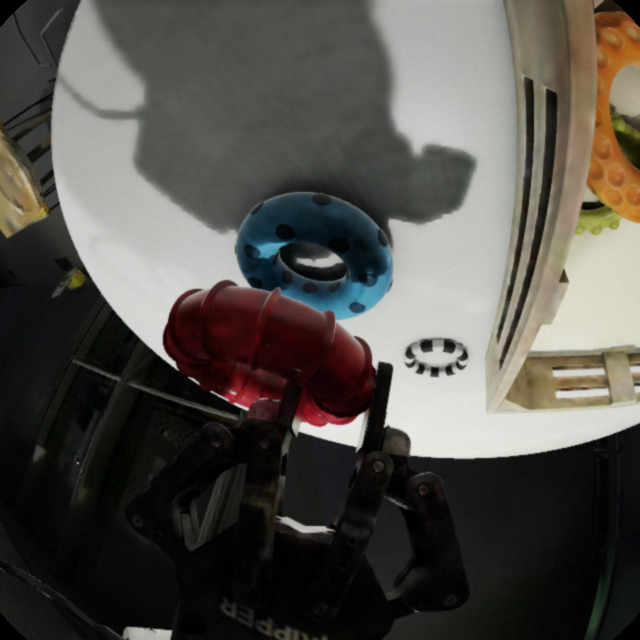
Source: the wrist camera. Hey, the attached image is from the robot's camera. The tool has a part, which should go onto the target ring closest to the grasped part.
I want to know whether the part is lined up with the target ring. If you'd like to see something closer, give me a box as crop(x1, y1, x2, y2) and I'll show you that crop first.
crop(170, 140, 460, 430)
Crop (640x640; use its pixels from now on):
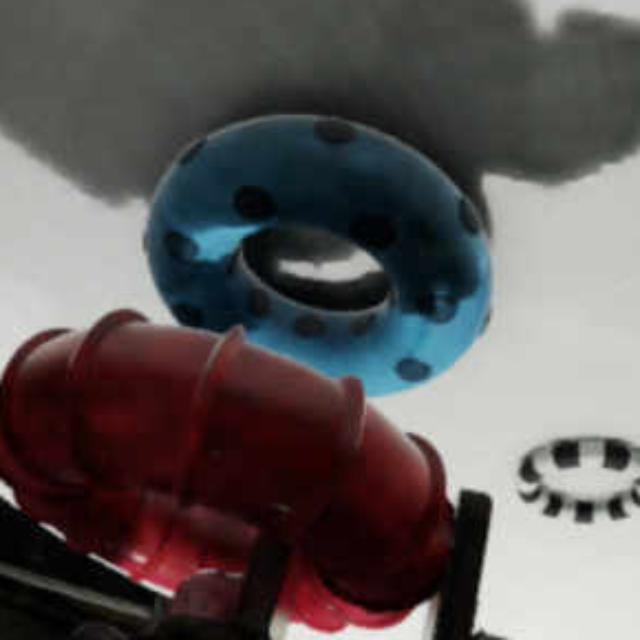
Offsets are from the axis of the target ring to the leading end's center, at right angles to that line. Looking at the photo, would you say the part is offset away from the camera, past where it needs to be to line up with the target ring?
No
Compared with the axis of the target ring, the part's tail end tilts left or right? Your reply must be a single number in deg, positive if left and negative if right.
1
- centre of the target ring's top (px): (300, 314)
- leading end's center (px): (235, 440)
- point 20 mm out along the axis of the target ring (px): (280, 375)
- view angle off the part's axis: 64°
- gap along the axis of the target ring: 45.5 mm
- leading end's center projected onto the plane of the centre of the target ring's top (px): (289, 286)
